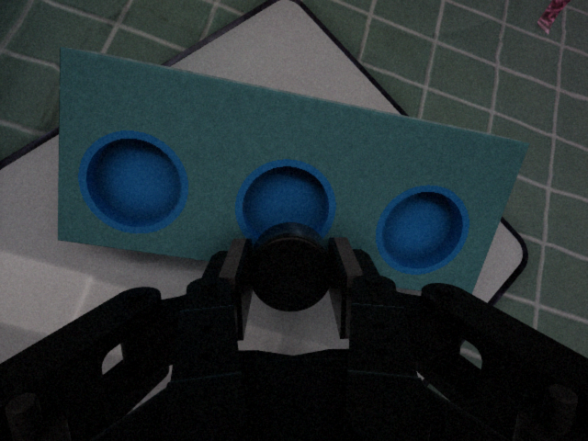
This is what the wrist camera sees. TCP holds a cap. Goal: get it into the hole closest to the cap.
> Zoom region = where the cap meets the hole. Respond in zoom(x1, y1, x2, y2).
zoom(130, 100, 440, 410)
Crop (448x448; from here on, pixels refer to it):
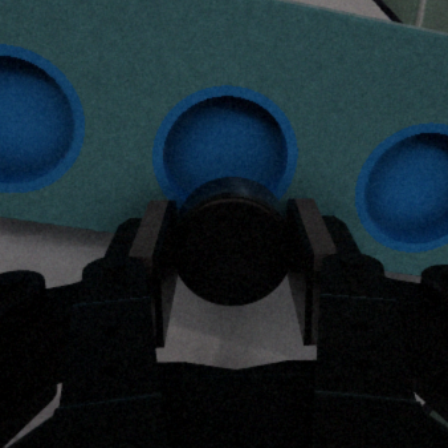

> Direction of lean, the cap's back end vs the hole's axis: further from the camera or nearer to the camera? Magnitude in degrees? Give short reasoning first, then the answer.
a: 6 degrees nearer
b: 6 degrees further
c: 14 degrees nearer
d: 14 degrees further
Leading end at (231, 230)
10 mm back along its center line: (232, 243)
If it were straight, that would be at (234, 247)
The difference has a component of 3.5 px nearer to the camera
At about 3.49 px/mm, that's 3.5 / 3.49 = 1.0 mm
Its back end leans asin(1.0 / 10) = 6° that way, so its leading end points further from the camera
=> a

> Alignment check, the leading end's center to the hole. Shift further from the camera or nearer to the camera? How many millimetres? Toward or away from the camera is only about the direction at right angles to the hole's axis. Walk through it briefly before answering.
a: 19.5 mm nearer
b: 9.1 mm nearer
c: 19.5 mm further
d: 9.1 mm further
Leading end at (231, 230), hole at (225, 157)
Gap along the axis ≈ 4.0 mm
Pushed straight in, it lands at (230, 224)
Its miss has a component of 66.0 px further from the camera
Scale that way ≈ 3.39 px/mm
Offset = 66.0 / 3.39 = 19.5 mm
=> a

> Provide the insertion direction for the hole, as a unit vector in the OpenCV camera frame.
[-0.09, -0.34, 0.94]

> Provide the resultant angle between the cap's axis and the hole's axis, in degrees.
6

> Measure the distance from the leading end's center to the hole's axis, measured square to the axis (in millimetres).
19.6
